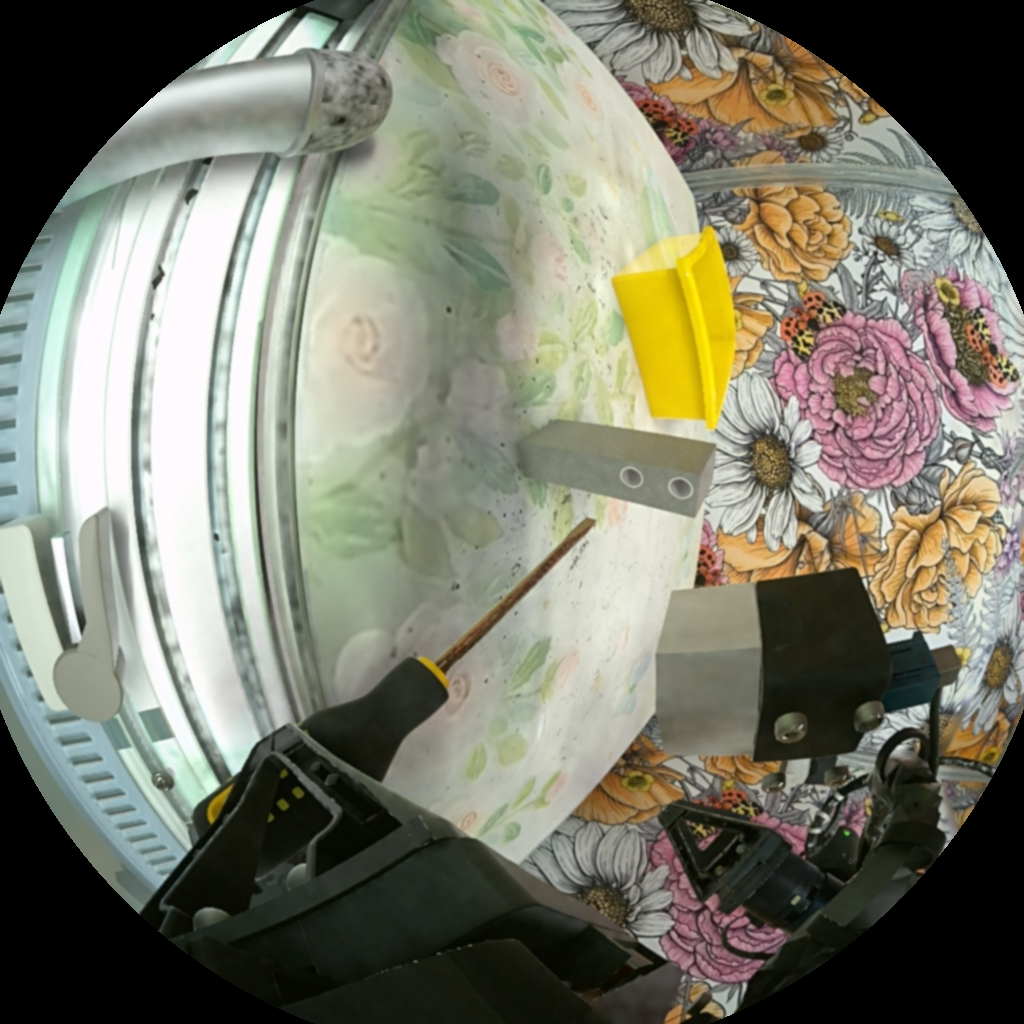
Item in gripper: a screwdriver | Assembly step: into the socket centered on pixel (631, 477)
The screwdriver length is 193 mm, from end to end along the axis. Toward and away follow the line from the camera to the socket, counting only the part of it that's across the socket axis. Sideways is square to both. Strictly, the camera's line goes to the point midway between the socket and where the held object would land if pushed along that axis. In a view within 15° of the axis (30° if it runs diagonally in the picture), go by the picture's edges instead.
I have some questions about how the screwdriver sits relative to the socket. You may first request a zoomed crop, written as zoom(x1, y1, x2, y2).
zoom(530, 440, 660, 570)
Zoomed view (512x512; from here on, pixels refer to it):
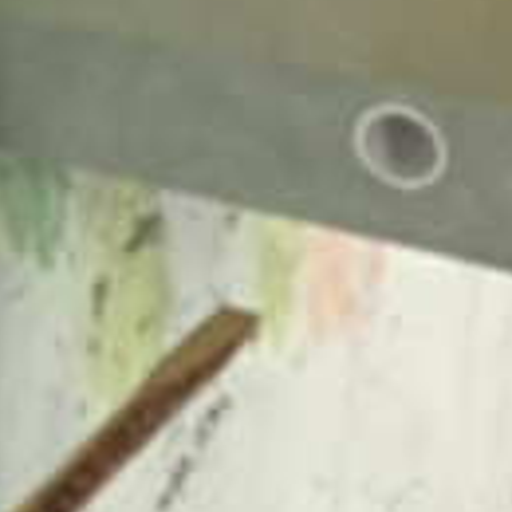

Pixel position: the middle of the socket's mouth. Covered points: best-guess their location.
(399, 147)

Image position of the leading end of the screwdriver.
(243, 312)

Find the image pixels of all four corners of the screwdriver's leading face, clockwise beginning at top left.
(223, 302), (263, 313), (263, 321), (223, 310)

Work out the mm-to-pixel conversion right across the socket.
7.8

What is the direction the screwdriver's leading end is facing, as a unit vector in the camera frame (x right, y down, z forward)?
[0.62, -0.48, 0.62]

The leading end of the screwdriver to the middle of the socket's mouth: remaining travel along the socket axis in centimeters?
3.28 cm

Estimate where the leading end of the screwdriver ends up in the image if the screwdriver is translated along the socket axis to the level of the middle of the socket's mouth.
(358, 187)

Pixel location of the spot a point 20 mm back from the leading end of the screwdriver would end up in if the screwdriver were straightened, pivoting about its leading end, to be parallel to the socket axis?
(155, 405)

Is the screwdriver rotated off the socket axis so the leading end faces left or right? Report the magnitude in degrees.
1° right

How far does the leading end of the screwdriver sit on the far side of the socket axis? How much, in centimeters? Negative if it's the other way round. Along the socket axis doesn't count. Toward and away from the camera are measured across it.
0.94

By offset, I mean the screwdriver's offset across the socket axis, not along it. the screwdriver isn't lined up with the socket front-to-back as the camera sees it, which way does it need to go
forward, toward the camera
